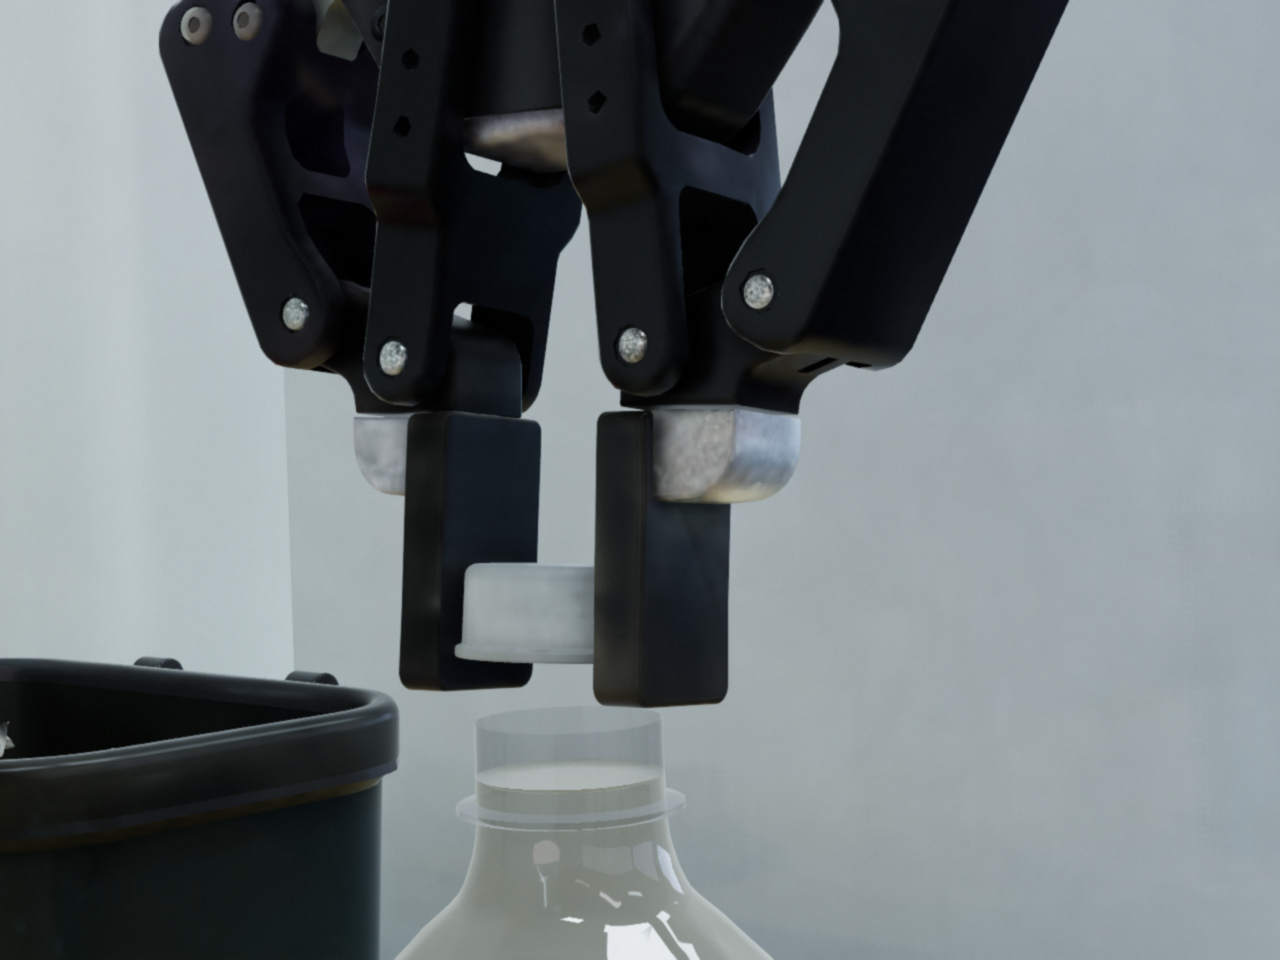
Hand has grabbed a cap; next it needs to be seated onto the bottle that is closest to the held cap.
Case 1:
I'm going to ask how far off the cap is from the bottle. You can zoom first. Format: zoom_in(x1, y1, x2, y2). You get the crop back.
zoom_in(360, 510, 710, 860)
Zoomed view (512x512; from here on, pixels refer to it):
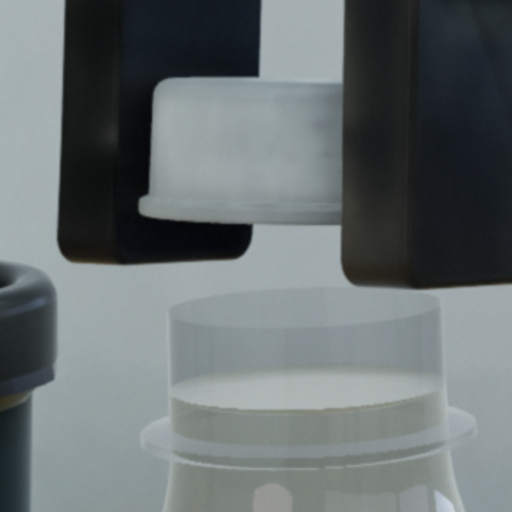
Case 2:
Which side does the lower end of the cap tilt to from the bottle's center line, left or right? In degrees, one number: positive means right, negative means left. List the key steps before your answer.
Lower end at [299, 215]
10 mm back along its center line: [301, 106]
If it were straight, that would be at [296, 106]
The difference has a component of 5.2 px right
At about 10.98 px/mm, that's 5.2 / 10.98 = 0.5 mm
Its tail end leans asin(0.5 / 10) = 3° that way, so its lower end points left
Answer: -3
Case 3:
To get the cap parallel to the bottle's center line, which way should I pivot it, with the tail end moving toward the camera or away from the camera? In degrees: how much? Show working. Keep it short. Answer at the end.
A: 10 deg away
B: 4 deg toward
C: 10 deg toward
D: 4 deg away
If it were straight, the cap would be seen about 83° from end-on
It's seen about 87° from end-on
Its tail end leans 87 - 83 = 4° away from the camera, so its lower end points toward the camera
Answer: B
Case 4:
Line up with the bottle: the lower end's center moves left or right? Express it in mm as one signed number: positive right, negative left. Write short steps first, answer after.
Lower end at [299, 215], bottle at [307, 385]
Gap along the axis ≈ 15.6 mm
Pushed straight on, it lands at [305, 385]
Its miss has a component of 2.5 px left
Scale that way ≈ 10.95 px/mm
Offset = 2.5 / 10.95 = 0.2 mm
Answer: 0.2
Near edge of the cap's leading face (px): [300, 225]
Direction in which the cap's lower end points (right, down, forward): [-0.01, 1.00, -0.02]
